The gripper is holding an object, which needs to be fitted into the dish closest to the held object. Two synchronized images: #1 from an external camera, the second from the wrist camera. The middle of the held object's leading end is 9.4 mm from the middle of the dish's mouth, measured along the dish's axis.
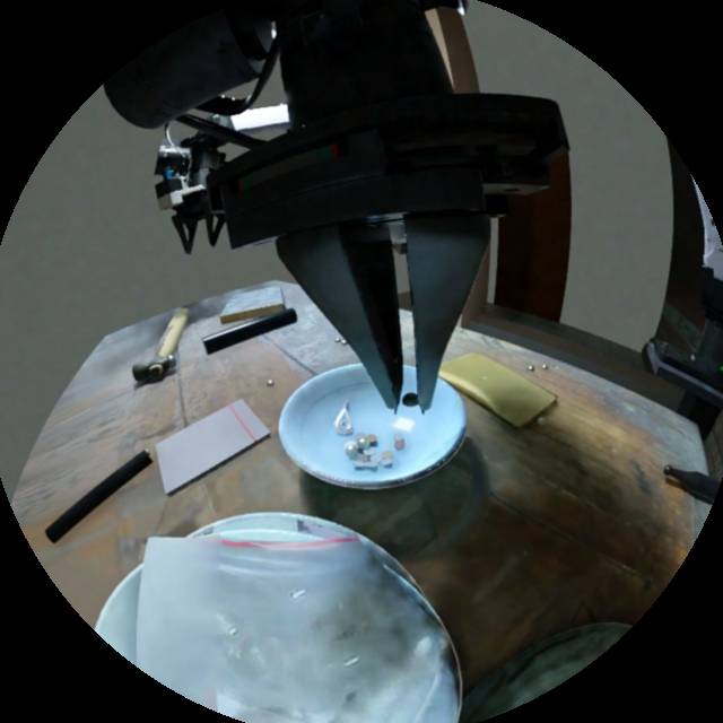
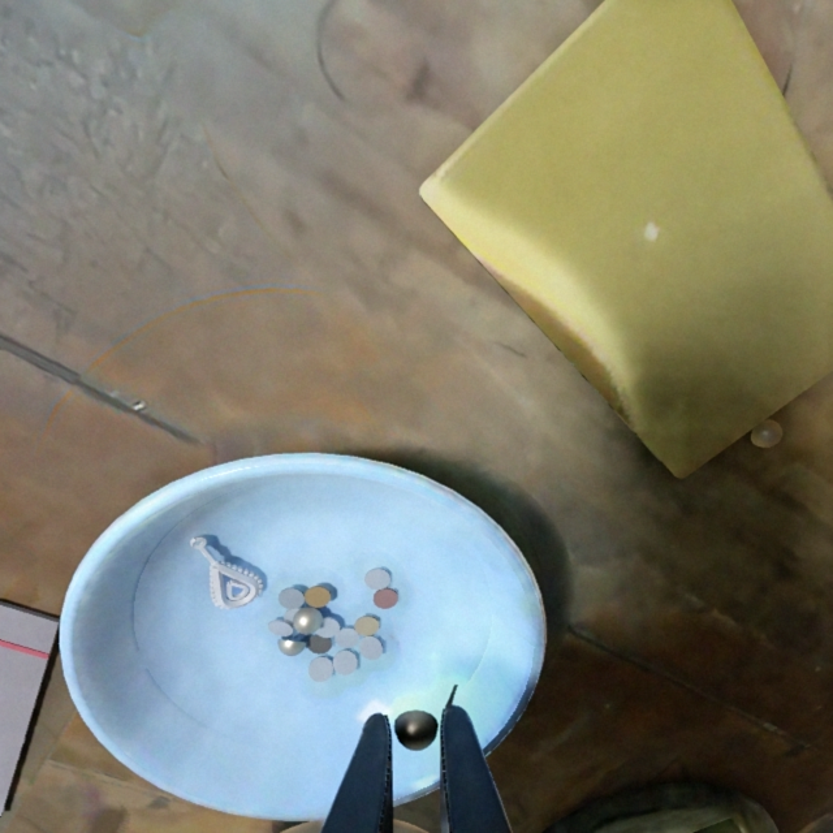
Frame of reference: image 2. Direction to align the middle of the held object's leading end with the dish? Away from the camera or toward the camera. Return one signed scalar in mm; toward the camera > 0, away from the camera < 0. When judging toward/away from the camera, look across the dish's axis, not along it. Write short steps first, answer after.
Image 2: leading end at (416, 725), dish at (314, 671)
Image 1: leading end at (411, 401), dish at (372, 407)
Let g be the gap along the axis, d the offset away from image 2's camera, and s the offset to the right in image 2
s ≈ 19.0 mm
In image 2 it looks 7.7 mm out along the axis: 0.75 g + 0.66 d - 0.08 s = 7.7
In image 1 it looks 1.7 mm out along the axis: 0.79 g - 0.58 d - 0.21 s = 1.7
Solving: g = 9.5 mm, d = 3.2 mm
Final answer: 3.2
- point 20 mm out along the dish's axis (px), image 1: (370, 371)
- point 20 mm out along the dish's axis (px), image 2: (300, 780)
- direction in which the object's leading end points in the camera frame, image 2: [0.01, -0.40, 0.92]
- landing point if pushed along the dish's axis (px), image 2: (412, 680)
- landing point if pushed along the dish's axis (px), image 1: (410, 417)
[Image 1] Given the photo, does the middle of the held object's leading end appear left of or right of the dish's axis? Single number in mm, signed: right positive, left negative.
17.6
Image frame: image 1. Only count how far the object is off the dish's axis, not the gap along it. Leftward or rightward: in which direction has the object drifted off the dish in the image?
Rightward
